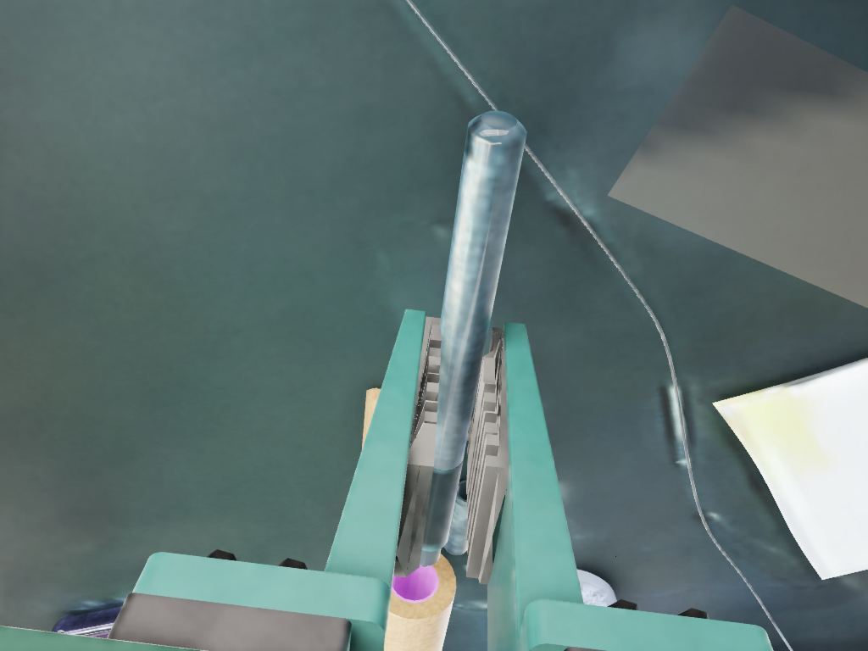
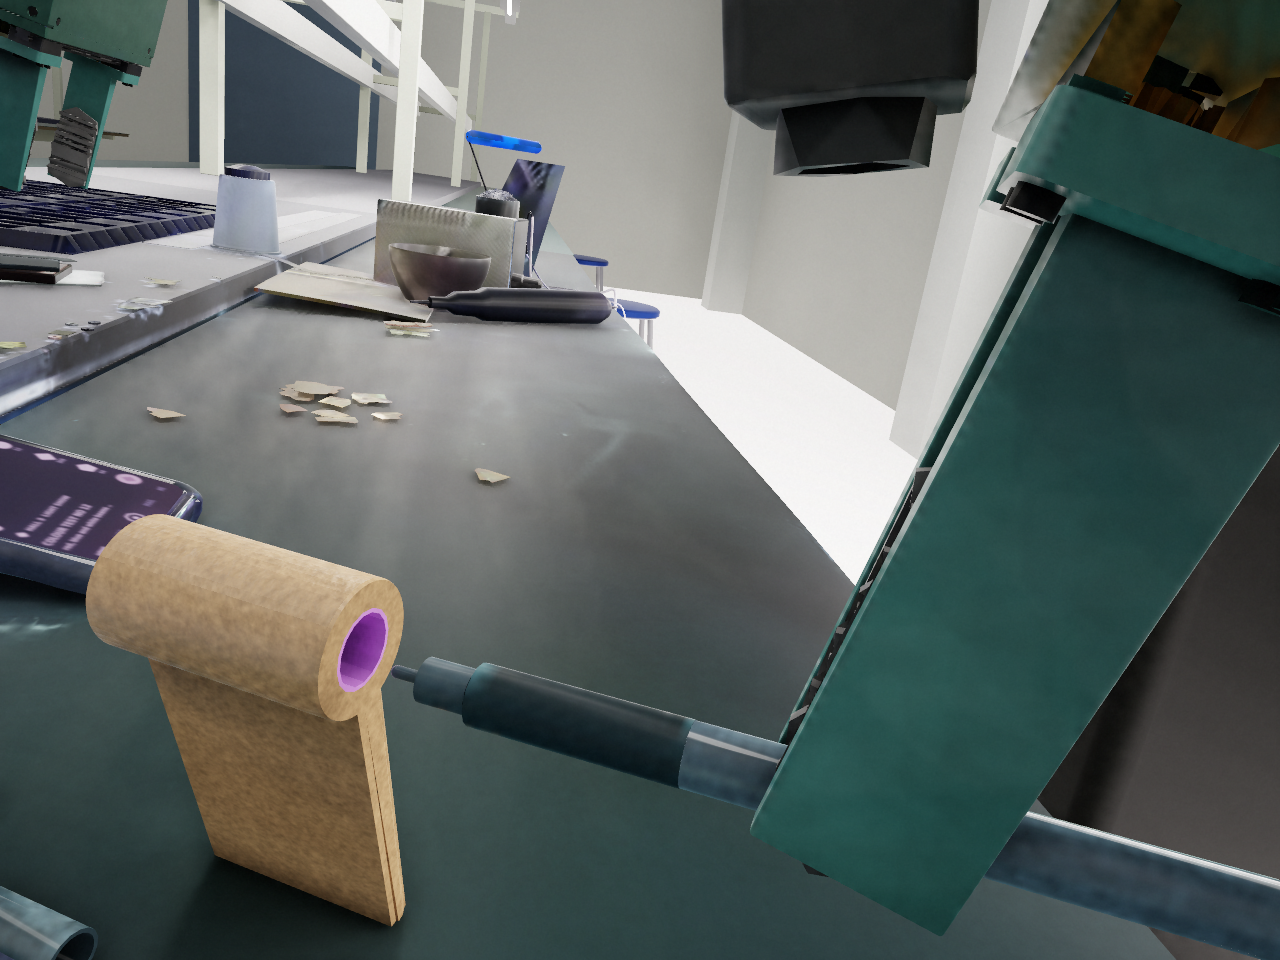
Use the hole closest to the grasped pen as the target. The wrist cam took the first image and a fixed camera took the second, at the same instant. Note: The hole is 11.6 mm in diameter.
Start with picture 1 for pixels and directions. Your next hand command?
Shift the grasped pen 2.0 mm left. Then slide it straight in.
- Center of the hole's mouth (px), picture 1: (413, 579)
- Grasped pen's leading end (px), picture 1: (424, 565)
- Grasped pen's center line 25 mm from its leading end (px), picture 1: (434, 508)
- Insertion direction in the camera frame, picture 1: [-0.11, 0.74, 0.66]
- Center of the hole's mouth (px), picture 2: (363, 649)
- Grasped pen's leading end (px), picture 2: (392, 670)
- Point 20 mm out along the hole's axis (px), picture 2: (482, 687)
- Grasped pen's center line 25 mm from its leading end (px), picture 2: (548, 714)
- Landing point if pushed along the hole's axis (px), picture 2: (355, 658)
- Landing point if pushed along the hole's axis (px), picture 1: (421, 579)
